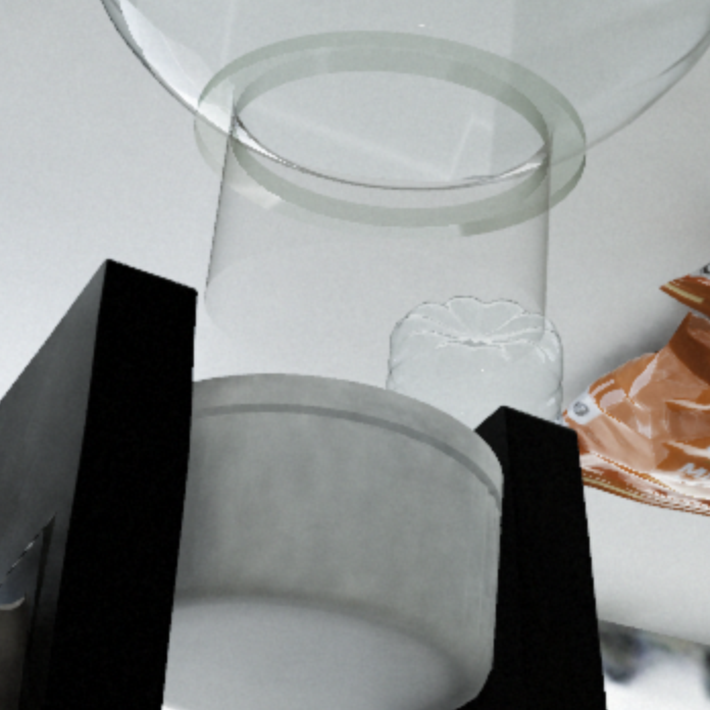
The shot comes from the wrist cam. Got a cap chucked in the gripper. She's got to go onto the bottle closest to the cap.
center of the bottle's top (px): (389, 156)
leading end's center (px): (306, 471)
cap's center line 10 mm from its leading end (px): (291, 603)
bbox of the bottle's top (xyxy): [192, 50, 585, 242]
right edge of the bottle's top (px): (584, 175)
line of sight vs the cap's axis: 64 degrees
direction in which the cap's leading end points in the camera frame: [0.05, -0.80, 0.60]
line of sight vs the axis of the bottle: 61 degrees

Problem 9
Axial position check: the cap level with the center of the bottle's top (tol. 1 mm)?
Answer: no
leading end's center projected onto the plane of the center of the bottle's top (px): (336, 194)

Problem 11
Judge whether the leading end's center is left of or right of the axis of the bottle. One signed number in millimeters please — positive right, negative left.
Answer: -4

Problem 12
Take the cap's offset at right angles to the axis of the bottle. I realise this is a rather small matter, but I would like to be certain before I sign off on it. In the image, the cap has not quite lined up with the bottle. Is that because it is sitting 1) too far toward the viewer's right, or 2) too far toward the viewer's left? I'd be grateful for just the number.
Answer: 2

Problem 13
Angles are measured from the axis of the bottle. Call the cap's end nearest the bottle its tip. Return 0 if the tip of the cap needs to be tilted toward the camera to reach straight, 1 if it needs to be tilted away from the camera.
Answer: 0

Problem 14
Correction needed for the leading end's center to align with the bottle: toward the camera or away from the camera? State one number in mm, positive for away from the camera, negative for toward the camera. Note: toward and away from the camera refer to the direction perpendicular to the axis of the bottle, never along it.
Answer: -7

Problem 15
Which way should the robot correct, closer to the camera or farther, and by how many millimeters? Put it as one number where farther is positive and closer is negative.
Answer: -7 mm
